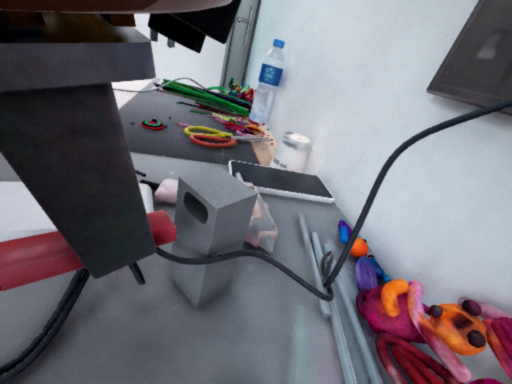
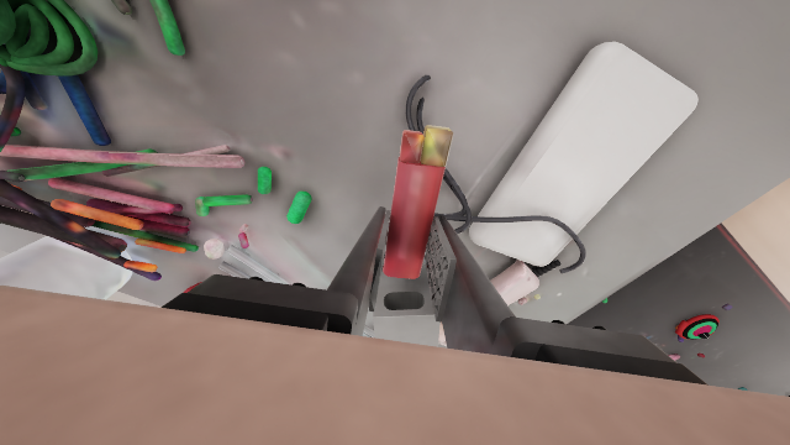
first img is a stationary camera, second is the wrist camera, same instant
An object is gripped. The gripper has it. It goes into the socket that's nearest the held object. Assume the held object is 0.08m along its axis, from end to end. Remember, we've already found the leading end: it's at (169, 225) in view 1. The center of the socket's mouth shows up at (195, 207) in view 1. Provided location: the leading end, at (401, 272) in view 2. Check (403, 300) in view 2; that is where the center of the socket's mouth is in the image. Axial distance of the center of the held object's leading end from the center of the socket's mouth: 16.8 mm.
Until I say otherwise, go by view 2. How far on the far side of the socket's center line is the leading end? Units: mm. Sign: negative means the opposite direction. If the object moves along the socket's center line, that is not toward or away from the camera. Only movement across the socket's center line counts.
5.4

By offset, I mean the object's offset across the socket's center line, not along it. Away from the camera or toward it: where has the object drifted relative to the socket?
Away from it

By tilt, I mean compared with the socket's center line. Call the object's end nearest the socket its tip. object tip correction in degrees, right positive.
9

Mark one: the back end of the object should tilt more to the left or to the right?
left

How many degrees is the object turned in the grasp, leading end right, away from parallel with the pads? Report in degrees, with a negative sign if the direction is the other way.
0

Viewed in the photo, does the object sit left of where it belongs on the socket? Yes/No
Yes
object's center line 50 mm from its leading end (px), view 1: (53, 253)
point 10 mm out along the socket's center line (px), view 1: (180, 212)
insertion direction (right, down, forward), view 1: [0.65, -0.24, 0.72]
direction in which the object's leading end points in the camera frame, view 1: [0.76, -0.15, 0.64]
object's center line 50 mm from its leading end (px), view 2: (416, 193)
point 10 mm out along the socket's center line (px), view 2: (403, 288)
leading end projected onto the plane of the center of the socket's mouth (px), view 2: (401, 293)
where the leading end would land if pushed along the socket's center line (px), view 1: (195, 215)

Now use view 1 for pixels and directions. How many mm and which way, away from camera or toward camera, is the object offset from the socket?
3.2 mm away from the camera.

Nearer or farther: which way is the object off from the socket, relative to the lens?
Farther

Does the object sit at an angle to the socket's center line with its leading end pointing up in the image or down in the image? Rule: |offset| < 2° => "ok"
down

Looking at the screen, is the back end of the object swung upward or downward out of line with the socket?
upward
